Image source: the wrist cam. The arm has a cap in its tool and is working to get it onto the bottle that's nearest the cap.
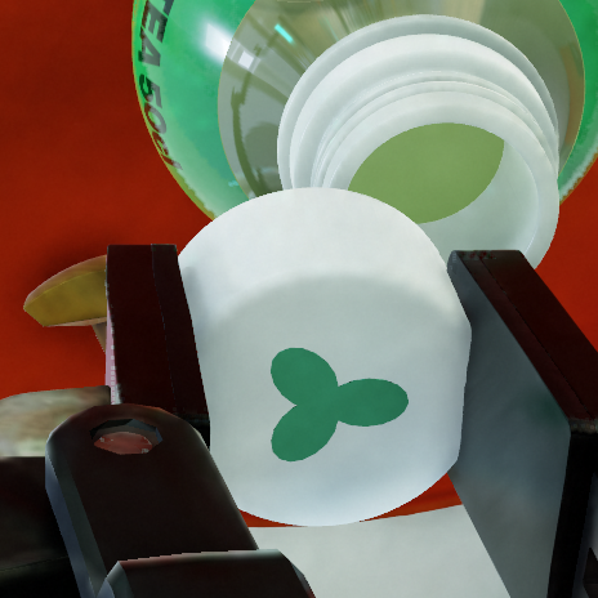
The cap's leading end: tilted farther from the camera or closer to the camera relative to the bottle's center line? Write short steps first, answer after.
If it were straight, the cap would be seen about 28° from end-on
It's seen about 32° from end-on
Its tail end leans 32 - 28 = 4° farther from the camera, so its leading end points closer to the camera
So: closer
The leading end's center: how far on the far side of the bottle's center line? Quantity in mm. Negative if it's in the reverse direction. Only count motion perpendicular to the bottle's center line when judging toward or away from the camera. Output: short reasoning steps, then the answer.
Leading end at (303, 315), bottle at (440, 214)
Gap along the axis ≈ 13.4 mm
Pushed straight on, it lands at (293, 259)
Its miss has a component of 7.1 px farther from the camera
Scale that way ≈ 8.27 px/mm
Offset = 7.1 / 8.27 = 0.9 mm
So: 0.9
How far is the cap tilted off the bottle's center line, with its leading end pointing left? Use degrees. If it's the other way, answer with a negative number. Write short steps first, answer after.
Leading end at (303, 315)
10 mm back along its center line: (318, 367)
If it were straight, that would be at (311, 362)
The difference has a component of 5.1 px right
At about 10.31 px/mm, that's 5.1 / 10.31 = 0.5 mm
Its tail end leans asin(0.5 / 10) = 3° that way, so its leading end points left
So: 3
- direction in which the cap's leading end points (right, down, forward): [0.00, -0.44, 0.90]
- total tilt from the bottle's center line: 5 deg
